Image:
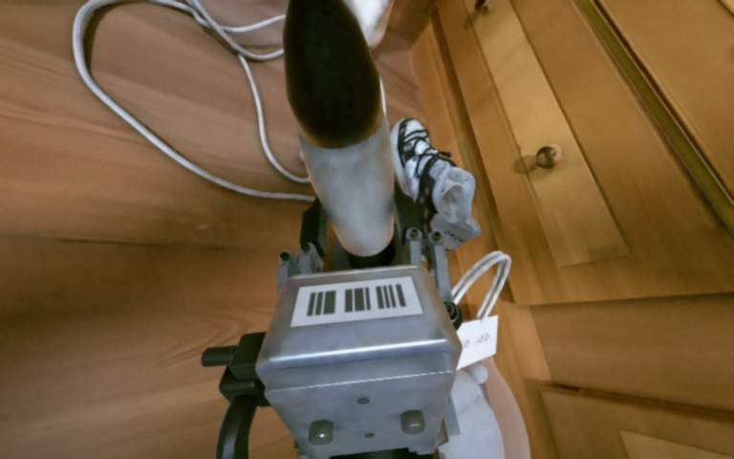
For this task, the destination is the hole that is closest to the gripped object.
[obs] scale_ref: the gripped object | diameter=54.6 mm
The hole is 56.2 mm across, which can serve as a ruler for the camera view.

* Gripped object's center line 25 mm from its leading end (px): (363, 219)
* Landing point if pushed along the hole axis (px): (368, 244)
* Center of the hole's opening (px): (370, 248)
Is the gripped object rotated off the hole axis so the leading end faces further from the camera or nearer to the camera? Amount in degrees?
1.0 degrees further
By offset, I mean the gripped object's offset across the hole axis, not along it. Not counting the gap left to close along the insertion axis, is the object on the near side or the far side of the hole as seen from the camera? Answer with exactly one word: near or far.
far
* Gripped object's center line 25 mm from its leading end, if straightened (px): (362, 218)
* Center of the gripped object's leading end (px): (365, 231)
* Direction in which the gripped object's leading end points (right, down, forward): [0.10, 0.46, 0.88]
